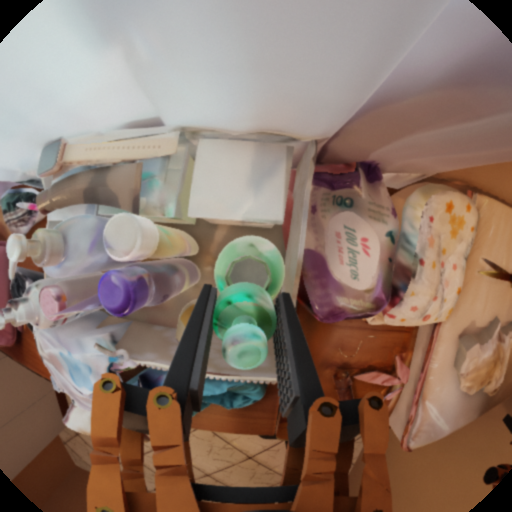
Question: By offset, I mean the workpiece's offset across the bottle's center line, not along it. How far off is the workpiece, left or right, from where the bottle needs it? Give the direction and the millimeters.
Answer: 2.3 mm left
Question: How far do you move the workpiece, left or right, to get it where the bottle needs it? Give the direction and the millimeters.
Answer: 2.3 mm right
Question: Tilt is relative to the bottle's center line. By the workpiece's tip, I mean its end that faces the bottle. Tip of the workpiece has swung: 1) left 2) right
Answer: 1
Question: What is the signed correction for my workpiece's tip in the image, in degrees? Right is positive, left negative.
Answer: 2°
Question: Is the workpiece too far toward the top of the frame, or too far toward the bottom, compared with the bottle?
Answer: Too far toward the bottom
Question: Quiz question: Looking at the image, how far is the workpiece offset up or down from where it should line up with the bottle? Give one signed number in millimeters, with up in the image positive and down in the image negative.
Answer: -16.5 mm
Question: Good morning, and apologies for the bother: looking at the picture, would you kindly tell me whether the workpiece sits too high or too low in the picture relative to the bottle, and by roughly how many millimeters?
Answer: Too low, by 16.5 mm
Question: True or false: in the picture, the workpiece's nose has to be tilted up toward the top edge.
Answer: False
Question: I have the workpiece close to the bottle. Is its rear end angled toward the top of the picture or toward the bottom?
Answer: Bottom
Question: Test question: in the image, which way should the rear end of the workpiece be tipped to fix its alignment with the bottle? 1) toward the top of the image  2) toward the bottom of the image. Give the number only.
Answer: 1
